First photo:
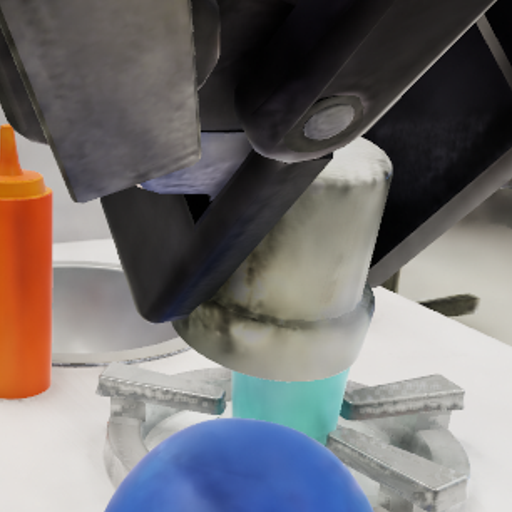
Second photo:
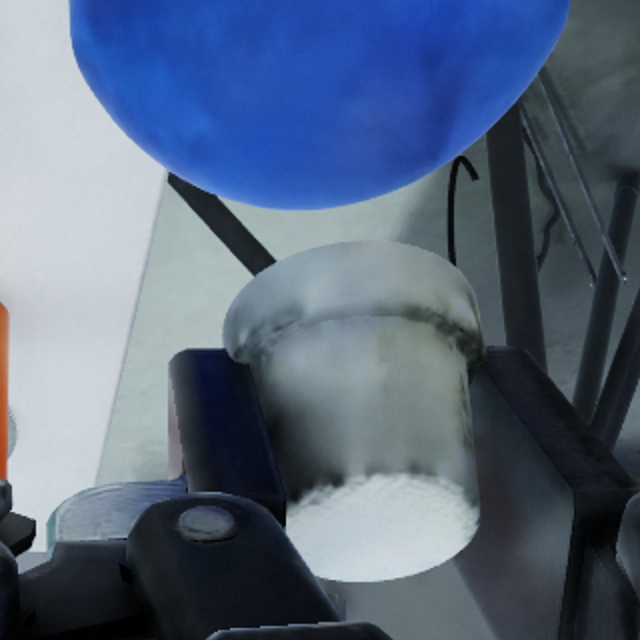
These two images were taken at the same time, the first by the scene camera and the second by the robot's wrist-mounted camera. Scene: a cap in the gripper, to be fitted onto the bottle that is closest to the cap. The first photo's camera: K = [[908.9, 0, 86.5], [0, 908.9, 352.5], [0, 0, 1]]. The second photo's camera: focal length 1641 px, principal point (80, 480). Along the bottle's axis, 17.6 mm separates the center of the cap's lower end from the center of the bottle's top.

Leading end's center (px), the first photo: (263, 325)
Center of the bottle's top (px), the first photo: (241, 440)
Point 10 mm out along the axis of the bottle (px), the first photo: (247, 375)
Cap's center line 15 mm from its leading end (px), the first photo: (290, 223)
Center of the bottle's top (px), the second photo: (342, 177)
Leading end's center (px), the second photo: (348, 322)
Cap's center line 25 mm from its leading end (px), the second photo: (375, 534)
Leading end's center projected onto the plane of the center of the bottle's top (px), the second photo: (338, 170)
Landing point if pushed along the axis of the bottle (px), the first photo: (251, 444)
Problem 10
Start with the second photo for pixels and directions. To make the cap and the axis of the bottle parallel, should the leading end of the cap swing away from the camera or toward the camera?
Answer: Toward
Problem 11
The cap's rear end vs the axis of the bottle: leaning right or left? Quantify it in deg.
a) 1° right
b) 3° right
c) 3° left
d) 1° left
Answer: b
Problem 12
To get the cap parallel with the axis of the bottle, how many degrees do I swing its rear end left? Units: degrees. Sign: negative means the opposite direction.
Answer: 3
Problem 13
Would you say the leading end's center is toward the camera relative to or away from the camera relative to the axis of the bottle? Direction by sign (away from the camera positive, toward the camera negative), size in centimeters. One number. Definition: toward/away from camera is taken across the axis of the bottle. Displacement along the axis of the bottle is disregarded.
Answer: -0.16
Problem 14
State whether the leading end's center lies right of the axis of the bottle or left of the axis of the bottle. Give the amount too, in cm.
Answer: Left, 0.03 cm
